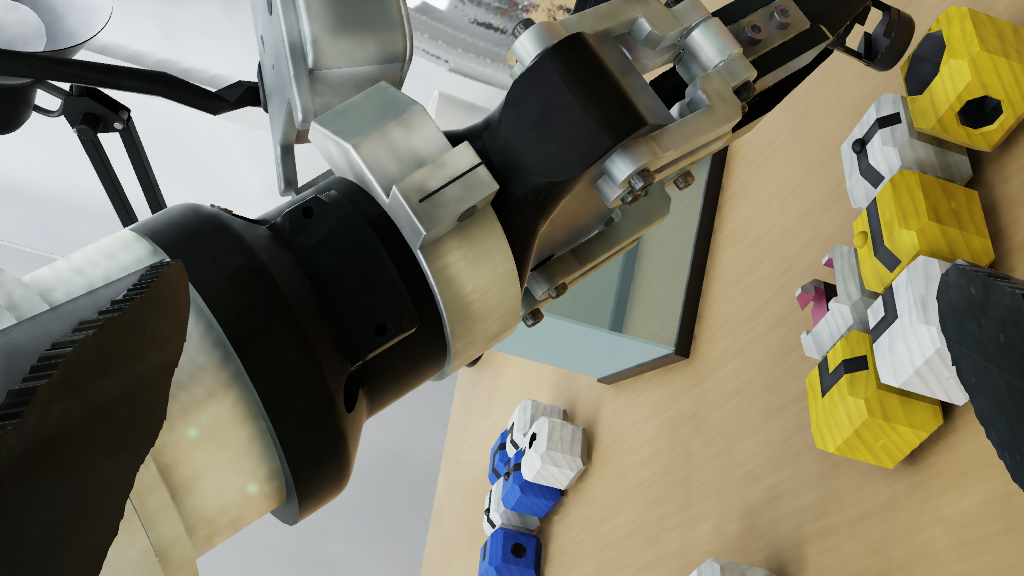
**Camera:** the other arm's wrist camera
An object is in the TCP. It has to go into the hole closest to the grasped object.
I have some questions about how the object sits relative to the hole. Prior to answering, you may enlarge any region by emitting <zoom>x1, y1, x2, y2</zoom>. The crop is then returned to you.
<zoom>800, 0, 960, 160</zoom>
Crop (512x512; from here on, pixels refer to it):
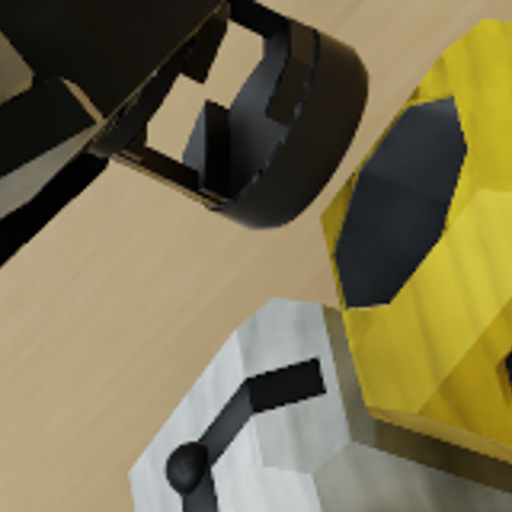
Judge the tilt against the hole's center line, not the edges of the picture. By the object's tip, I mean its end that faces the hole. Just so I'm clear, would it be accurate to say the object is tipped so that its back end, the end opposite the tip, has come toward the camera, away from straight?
No
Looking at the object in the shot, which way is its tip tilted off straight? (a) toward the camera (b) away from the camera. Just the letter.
a
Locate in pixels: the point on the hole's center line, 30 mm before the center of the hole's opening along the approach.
[77, 92]
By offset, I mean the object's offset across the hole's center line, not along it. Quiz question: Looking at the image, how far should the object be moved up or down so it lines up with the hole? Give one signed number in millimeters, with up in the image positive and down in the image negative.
-2 mm
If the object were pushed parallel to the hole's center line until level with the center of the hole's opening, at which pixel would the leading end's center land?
[376, 167]
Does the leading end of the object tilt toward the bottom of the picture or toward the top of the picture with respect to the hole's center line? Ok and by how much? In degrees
Down, 7°
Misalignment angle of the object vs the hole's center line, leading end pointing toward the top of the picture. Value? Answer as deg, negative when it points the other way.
-7
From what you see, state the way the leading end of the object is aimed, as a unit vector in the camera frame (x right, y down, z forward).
[0.91, 0.40, 0.13]
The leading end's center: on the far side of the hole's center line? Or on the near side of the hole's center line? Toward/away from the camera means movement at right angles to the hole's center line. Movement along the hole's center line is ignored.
Far side
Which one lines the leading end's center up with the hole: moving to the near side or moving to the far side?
Near side
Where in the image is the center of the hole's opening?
[397, 202]
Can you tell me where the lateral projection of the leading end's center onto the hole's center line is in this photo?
[337, 181]
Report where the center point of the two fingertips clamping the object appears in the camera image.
[166, 23]
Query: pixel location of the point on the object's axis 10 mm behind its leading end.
[215, 96]
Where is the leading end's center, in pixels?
[317, 147]
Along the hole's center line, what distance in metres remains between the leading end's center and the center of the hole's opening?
0.006 m
